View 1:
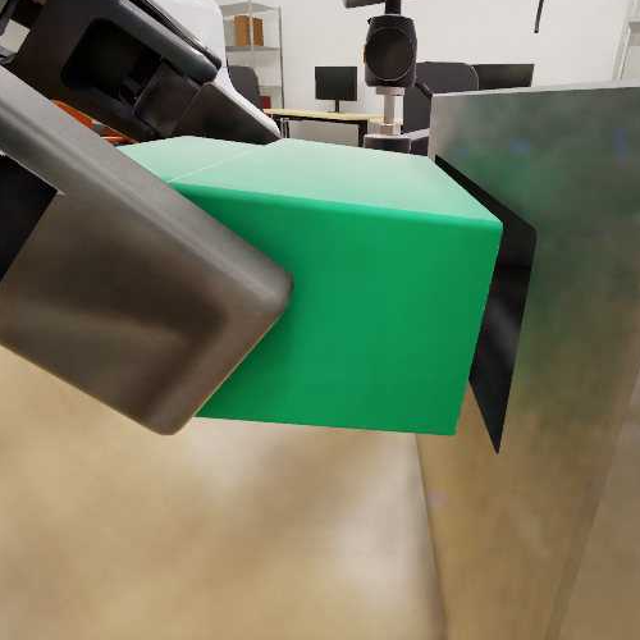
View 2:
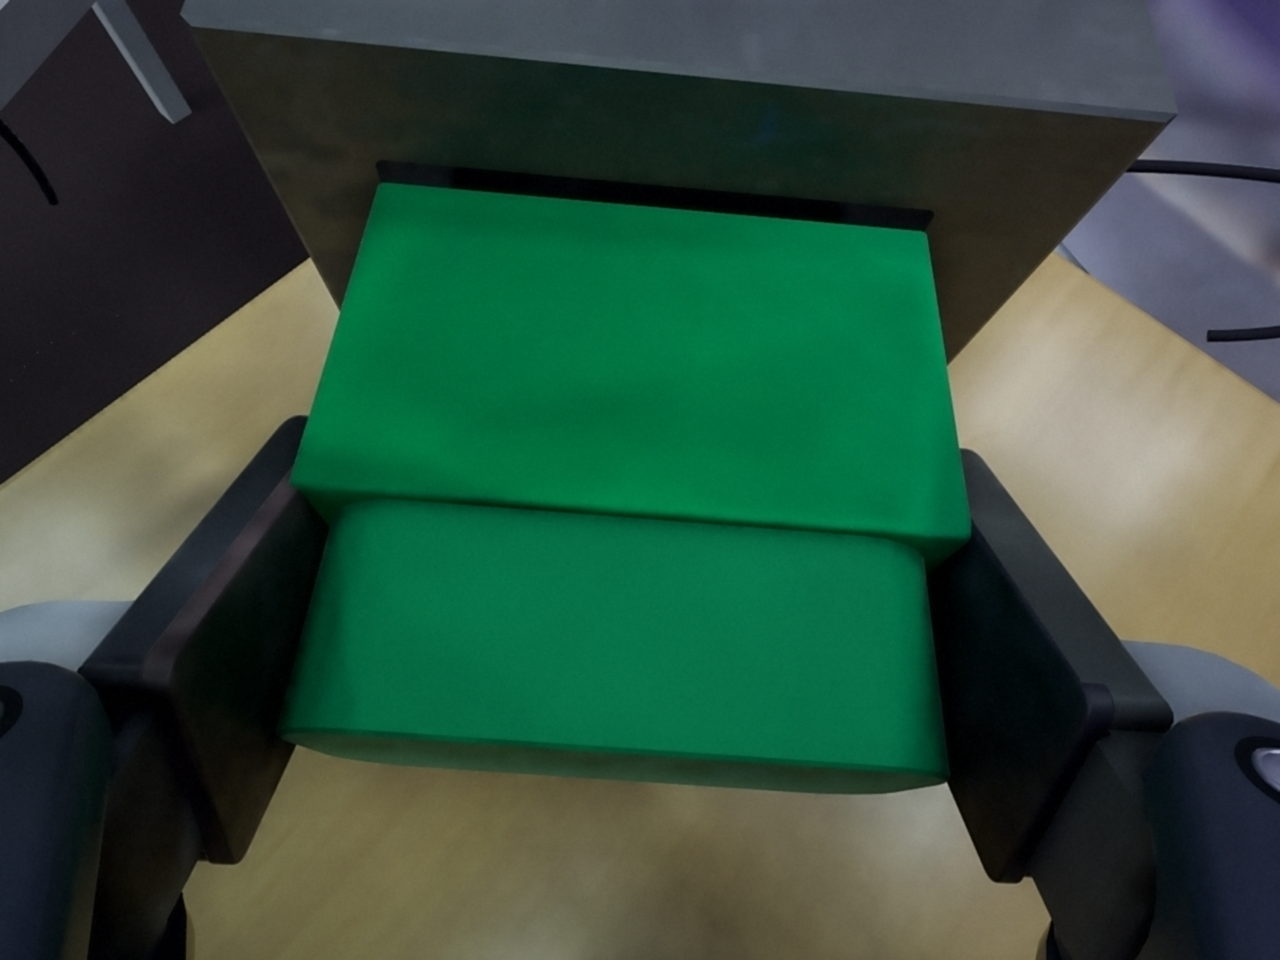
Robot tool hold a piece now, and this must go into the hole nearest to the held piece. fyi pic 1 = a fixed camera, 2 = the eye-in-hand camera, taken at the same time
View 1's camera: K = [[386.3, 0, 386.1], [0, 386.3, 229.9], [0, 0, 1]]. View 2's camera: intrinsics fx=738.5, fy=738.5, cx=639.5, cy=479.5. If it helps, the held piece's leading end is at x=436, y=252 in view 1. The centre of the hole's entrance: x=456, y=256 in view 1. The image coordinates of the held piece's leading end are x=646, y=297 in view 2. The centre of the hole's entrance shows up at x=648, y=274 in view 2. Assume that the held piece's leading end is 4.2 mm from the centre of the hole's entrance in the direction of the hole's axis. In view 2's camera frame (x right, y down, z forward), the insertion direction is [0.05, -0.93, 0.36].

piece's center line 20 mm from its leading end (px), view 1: x=337, y=241
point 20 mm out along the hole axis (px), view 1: x=357, y=254
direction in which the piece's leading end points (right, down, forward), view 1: [0.99, 0.11, 0.08]
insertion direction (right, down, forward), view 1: [1.00, 0.02, 0.07]
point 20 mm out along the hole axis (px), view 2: x=641, y=407
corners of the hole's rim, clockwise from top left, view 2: x=372, y=159, x=937, y=210, x=844, y=356, x=429, y=323
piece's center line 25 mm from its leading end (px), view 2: x=634, y=465
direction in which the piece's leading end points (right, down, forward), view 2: [0.06, -0.89, 0.45]
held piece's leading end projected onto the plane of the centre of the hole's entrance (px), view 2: x=647, y=270
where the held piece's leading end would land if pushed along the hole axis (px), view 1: x=456, y=252
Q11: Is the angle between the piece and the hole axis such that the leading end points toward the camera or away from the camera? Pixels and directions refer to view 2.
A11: away
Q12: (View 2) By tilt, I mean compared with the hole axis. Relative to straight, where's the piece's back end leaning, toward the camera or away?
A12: It's leaning toward the camera.
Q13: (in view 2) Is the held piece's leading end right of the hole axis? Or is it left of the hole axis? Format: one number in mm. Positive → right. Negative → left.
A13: -0.1
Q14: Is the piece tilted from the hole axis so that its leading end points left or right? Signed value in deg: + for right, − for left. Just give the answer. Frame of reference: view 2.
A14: 1
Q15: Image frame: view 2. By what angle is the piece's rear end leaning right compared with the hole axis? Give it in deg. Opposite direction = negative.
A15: -1
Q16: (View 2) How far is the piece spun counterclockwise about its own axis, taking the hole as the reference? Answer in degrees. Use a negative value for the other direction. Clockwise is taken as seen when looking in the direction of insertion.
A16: 1
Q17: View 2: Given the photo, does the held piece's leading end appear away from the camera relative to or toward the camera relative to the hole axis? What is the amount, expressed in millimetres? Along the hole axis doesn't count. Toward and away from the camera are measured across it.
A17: 0.8 mm toward
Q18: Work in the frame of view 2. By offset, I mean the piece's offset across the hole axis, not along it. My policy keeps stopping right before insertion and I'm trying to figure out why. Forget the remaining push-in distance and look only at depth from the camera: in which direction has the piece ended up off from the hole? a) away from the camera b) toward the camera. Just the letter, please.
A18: b
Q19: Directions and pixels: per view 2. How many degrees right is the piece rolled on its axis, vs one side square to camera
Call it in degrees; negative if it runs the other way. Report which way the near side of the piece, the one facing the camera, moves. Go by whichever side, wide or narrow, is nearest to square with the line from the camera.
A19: 1
